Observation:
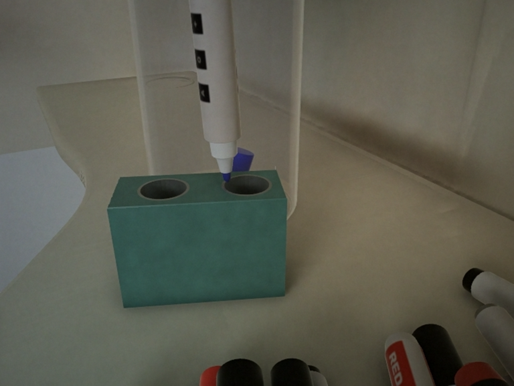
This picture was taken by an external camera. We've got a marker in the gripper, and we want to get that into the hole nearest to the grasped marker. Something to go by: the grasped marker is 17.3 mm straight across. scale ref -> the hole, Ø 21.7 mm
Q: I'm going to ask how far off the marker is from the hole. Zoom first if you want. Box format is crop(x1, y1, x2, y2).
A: crop(110, 20, 310, 220)
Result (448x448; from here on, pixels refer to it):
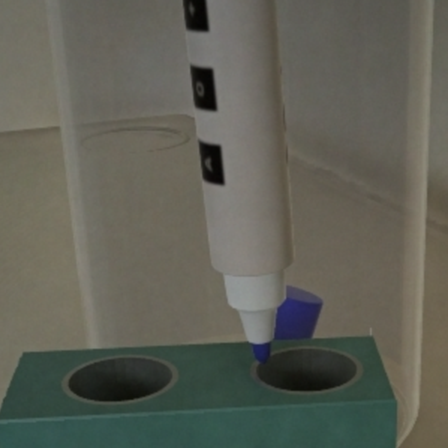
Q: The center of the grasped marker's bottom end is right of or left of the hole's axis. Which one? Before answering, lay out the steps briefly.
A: Lower end at [262, 363], hole at [306, 369]
Gap along the axis ≈ 0.4 mm
Pushed straight in, it lands at [262, 364]
Its miss has a component of 43.7 px left
Scale that way ≈ 4.63 px/mm
Offset = 43.7 / 4.63 = 9.4 mm
=> left
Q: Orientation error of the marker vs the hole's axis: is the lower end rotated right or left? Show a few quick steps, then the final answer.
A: Lower end at [262, 363]
50 mm back along its center line: [241, 132]
If it were straight, that would be at [253, 129]
The difference has a component of 12.0 px left
At about 5.14 px/mm, that's 12.0 / 5.14 = 2.3 mm
Its top leans asin(2.3 / 50) = 3° that way, so its lower end points right
=> right
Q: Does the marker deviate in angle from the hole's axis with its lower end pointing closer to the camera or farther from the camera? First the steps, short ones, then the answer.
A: Lower end at [262, 363]
50 mm back along its center line: [241, 132]
If it were straight, that would be at [253, 129]
The difference has a component of 1.6 px closer to the camera
At about 1.11 px/mm, that's 1.6 / 1.11 = 1.4 mm
Its top leans asin(1.4 / 50) = 2° that way, so its lower end points farther from the camera
=> farther
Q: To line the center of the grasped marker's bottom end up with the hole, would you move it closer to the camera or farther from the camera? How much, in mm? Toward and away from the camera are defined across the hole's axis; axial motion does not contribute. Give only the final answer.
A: closer, 3.0 mm
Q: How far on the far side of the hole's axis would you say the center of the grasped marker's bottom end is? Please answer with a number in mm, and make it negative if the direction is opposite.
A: 3.0
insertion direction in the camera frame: [0.01, 0.90, 0.44]
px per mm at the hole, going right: 4.7
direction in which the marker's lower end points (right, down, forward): [0.05, 0.88, 0.47]
